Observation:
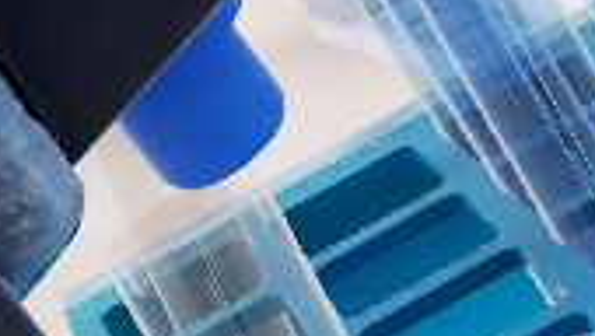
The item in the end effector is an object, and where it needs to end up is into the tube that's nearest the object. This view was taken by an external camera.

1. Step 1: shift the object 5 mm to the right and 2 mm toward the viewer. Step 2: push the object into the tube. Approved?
No. That move goes the wrong way. Swing the object's upper end 9.0 deg to the right and 6.9 deg away from the viewer, pivoting on its bottom. Shift the object 5 mm to the left and 2 mm toward the viewer. Then push it straight in.

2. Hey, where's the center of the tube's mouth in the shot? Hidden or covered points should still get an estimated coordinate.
(180, 217)

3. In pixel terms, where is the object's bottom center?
(230, 144)

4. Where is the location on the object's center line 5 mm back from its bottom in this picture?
(185, 88)

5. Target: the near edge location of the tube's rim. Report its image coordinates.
(190, 237)

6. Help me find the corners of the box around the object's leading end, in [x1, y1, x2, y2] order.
[167, 93, 293, 197]

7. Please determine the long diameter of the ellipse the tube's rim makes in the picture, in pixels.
152

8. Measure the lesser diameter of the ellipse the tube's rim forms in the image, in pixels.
44

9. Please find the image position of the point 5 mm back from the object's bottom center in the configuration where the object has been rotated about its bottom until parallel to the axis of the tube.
(194, 79)

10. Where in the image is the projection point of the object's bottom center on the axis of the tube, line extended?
(164, 187)

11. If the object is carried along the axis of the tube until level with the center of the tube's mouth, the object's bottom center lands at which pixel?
(246, 174)

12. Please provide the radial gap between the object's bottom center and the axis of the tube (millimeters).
5
